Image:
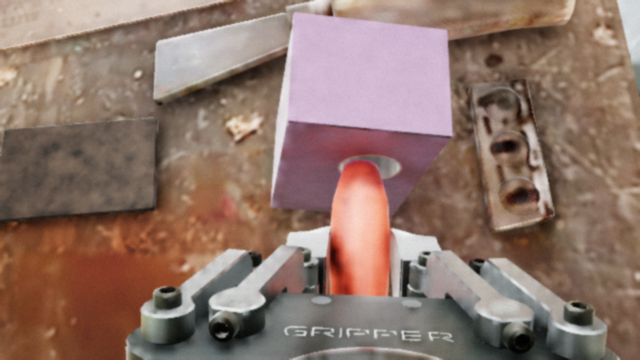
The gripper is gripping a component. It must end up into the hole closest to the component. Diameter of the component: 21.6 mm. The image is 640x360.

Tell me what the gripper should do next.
Tilt the component's tail end 9° further from the camera, pivoting on its leading end. Shift the component 0.36 cm to the right and 1.27 cm further from the camera. Then slide it straight in.
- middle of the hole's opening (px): (369, 168)
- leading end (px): (360, 169)
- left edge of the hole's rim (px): (339, 167)
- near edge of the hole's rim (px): (370, 155)
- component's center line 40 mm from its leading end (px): (359, 263)
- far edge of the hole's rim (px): (369, 179)
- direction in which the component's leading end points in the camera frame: [0.05, -0.85, 0.52]
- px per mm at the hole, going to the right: 2.4
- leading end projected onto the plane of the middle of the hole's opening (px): (360, 155)
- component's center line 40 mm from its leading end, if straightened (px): (359, 269)
